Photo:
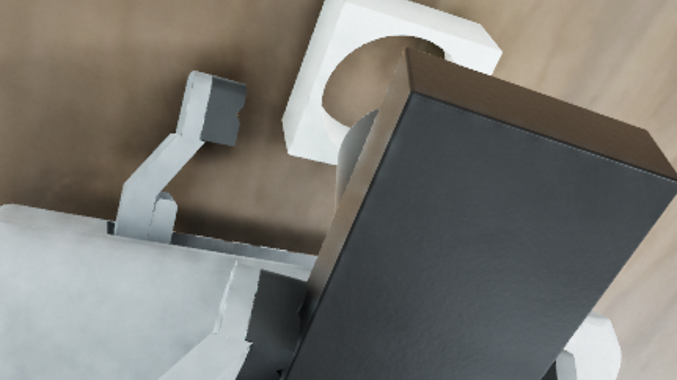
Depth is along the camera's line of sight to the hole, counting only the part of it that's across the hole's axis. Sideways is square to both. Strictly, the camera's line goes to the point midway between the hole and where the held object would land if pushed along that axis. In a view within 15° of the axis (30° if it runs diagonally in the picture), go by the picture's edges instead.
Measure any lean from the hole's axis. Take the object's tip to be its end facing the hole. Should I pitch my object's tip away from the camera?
No.

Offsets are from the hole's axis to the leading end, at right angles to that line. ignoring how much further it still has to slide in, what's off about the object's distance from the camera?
it's too far

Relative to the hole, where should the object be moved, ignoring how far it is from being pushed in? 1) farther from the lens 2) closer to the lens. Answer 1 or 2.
2

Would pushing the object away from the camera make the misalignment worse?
Yes

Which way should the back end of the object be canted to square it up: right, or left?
It should be canted right.

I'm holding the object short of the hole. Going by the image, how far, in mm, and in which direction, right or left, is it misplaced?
3.1 mm, left

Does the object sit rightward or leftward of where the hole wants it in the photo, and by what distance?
Leftward, 3.1 mm
